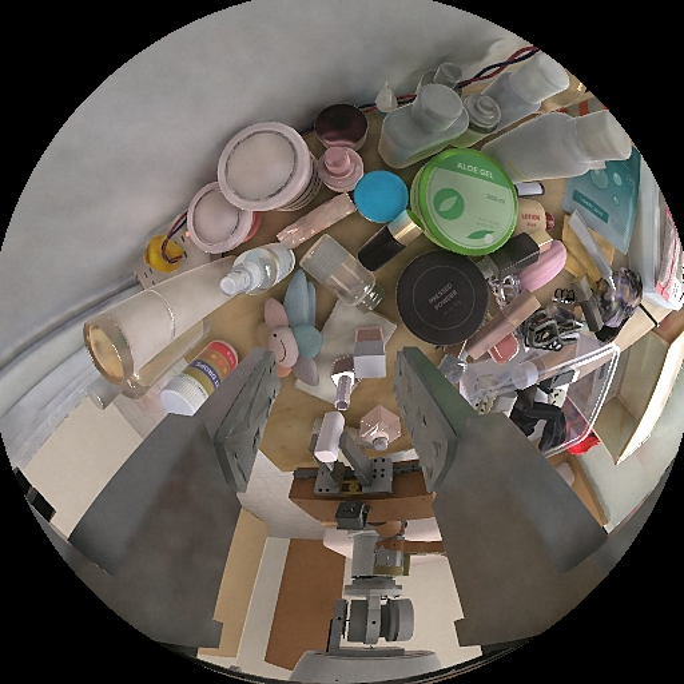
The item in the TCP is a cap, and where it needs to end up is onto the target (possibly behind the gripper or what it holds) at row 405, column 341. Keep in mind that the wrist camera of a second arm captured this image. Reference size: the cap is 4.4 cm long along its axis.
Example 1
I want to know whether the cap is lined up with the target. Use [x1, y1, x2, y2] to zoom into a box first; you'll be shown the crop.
[280, 350, 420, 490]
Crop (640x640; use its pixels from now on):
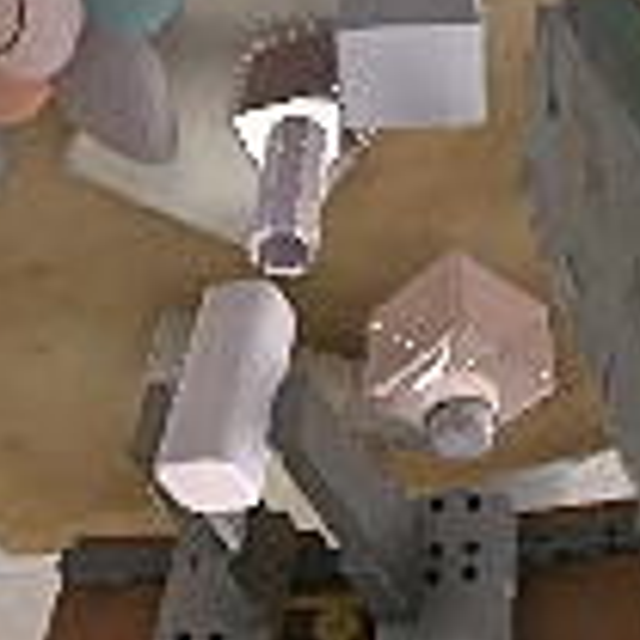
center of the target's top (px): [282, 251]
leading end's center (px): [250, 308]
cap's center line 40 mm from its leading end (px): [209, 471]
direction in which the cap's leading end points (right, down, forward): [0.15, -0.49, 0.86]
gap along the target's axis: 0.0148 m
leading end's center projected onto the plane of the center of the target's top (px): [258, 258]
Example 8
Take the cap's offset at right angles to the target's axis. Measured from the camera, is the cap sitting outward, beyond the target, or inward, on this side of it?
Outward
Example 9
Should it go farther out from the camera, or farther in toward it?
Farther in toward the camera, 2.9 mm.
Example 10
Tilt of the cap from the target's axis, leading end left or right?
right
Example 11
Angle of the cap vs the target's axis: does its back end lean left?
yes
